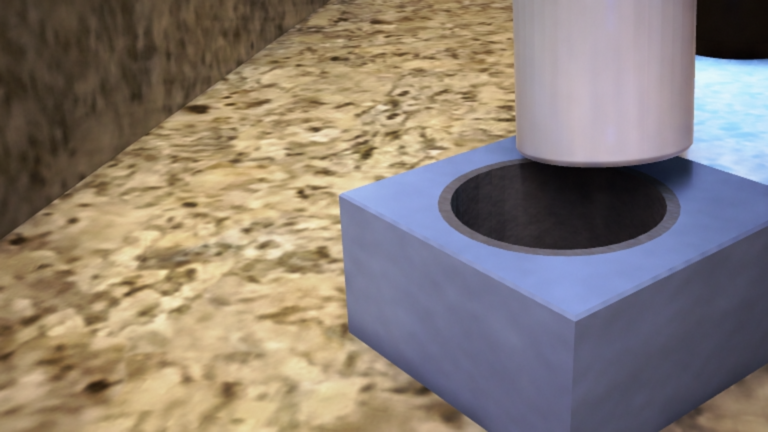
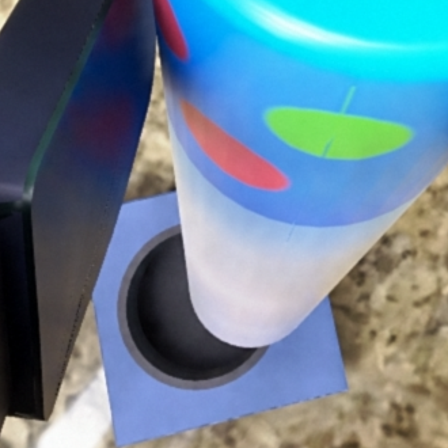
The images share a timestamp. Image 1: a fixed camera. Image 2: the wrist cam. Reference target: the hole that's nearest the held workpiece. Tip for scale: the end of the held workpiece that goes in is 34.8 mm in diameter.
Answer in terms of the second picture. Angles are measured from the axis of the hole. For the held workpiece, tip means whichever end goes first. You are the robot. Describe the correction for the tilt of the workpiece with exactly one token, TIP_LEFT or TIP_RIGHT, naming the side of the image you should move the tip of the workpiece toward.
TIP_RIGHT
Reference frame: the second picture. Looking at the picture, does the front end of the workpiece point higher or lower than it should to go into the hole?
lower
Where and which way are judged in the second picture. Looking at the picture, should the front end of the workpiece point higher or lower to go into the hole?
higher
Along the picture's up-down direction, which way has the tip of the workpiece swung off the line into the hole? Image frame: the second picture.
Downward
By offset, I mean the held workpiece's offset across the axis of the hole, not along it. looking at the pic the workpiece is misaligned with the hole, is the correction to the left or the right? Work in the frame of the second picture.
to the left
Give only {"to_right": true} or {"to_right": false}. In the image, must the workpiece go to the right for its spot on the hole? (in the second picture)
{"to_right": false}
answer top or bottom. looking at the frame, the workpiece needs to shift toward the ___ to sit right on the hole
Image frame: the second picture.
bottom
